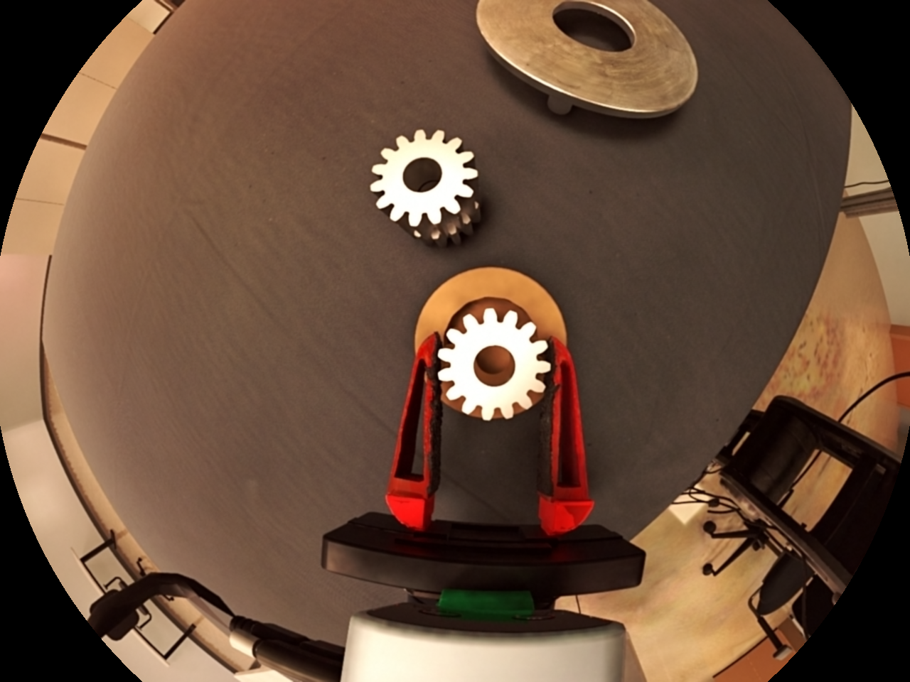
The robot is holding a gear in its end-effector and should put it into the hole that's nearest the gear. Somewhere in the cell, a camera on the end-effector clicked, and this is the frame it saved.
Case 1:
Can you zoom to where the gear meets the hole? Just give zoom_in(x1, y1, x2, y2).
zoom_in(390, 270, 610, 490)
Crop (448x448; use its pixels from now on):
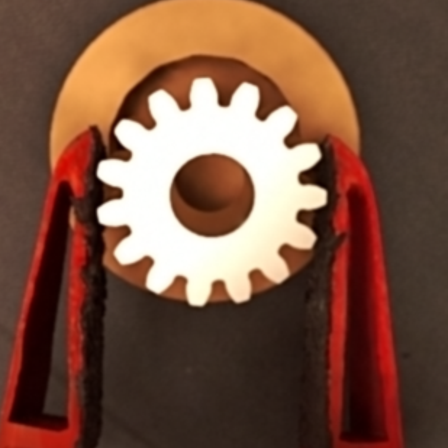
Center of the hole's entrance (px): [205, 153]
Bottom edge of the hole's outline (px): [203, 248]
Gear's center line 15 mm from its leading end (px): [210, 187]
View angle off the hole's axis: 7 degrees
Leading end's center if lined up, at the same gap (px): [205, 157]
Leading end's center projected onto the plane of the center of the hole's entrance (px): [208, 172]
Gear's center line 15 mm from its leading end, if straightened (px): [210, 190]
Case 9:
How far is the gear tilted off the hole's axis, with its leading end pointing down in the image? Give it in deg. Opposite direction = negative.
2
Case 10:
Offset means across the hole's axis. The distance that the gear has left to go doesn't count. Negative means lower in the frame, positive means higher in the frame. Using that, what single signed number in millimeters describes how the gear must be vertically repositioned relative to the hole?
+4.5 mm
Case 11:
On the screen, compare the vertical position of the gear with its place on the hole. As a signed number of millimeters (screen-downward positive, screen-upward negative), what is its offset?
+4.5 mm
